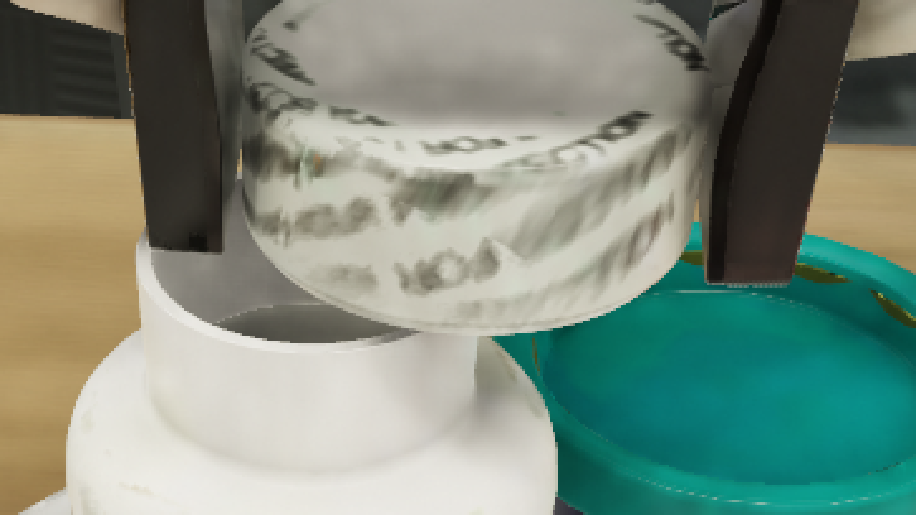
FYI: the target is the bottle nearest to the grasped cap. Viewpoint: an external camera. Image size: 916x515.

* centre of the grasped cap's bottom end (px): (461, 219)
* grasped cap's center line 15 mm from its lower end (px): (470, 69)
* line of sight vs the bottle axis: 57 degrees
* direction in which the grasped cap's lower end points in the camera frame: [0.04, 0.86, 0.50]
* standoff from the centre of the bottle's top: 2.6 mm
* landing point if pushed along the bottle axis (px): (460, 244)
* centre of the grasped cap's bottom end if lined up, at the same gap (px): (309, 225)
